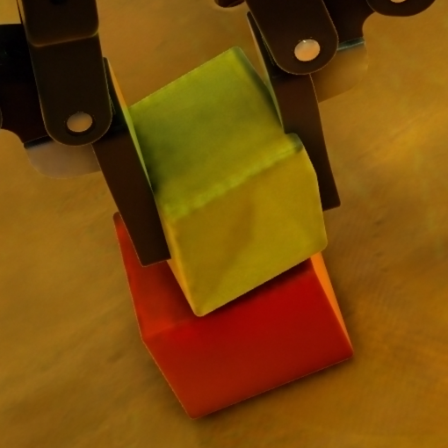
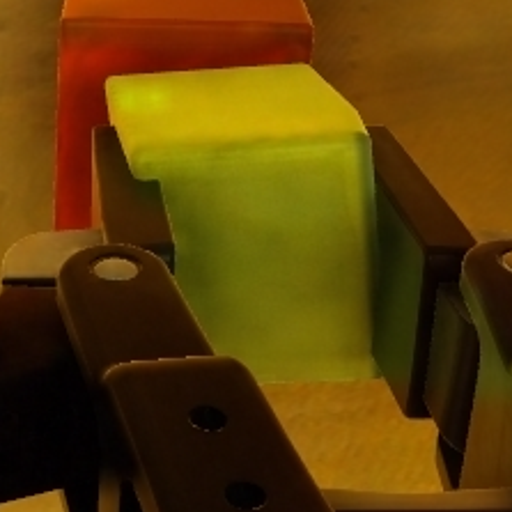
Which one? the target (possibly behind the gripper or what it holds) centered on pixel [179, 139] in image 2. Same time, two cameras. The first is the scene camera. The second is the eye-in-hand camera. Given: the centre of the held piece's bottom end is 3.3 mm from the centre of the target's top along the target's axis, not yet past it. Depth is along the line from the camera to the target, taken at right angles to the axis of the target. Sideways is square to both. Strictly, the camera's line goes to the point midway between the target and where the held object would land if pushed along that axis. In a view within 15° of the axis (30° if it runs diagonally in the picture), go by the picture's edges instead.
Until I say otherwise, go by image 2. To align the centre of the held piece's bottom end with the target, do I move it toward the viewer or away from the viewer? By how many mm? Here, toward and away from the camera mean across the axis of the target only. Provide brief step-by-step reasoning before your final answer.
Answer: Image 2: leading end at (218, 171), target at (179, 139)
Image 1: leading end at (234, 231), target at (209, 241)
Let g be the gap along the axis, d the offset away from image 2's camera, and s the offset to the right in image 2
s ≈ 5.0 mm
In image 2 it looks 5.2 mm out along the axis: 0.42 g + 0.91 d - 0.03 s = 5.2
In image 1 it looks -0.6 mm out along the axis: 0.7 g - 0.71 d + 0.04 s = -0.6
Solving: g = 3.3 mm, d = 4.4 mm
Answer: 4.4 mm toward

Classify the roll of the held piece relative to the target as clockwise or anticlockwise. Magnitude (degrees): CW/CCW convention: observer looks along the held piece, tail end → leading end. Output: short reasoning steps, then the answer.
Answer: Across its leading end, its midline runs from (118, 181) to (319, 161)
Matched to the target, that would run from (117, 167) to (319, 175)
So it's rolled about 9° anticlockwise
Answer: 9° anticlockwise

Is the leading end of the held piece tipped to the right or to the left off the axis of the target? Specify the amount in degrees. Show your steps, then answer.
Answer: Leading end at (218, 171)
20 mm back along its center line: (229, 236)
If it were straight, that would be at (229, 239)
The difference has a component of 0.4 px to the right
At about 7.73 px/mm, that's 0.4 / 7.73 = 0.1 mm
Its tail end leans asin(0.1 / 20) = 0° that way
Answer: 0°

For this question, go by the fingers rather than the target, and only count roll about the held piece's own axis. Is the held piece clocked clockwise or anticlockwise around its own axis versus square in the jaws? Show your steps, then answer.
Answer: Across its leading end, its midline runs from (118, 181) to (319, 161)
Square in the fingers, that would run from (117, 167) to (319, 175)
So it's rolled about 9° anticlockwise
Answer: anticlockwise

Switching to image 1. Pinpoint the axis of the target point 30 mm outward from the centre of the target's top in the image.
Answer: (160, 142)

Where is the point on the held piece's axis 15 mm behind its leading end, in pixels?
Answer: (210, 182)

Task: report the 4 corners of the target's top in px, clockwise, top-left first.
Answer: (107, 212), (274, 146), (318, 271), (141, 341)

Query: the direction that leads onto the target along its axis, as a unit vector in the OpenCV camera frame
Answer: [0.26, 0.61, 0.74]

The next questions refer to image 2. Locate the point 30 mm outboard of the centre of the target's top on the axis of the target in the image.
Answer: (189, 239)

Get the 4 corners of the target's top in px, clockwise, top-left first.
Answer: (55, 17), (317, 24), (296, 254), (52, 244)

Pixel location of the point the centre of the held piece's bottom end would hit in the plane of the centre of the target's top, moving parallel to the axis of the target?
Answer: (216, 161)

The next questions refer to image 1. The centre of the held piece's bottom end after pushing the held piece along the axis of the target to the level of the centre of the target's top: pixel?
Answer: (239, 242)
